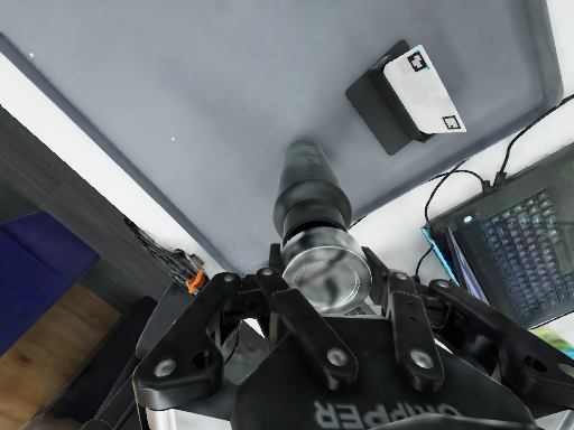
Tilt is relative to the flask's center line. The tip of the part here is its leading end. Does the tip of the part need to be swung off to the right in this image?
Yes.
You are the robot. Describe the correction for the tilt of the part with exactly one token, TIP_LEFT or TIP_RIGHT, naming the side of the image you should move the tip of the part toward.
TIP_RIGHT
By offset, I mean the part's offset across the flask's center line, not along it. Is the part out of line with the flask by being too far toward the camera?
No
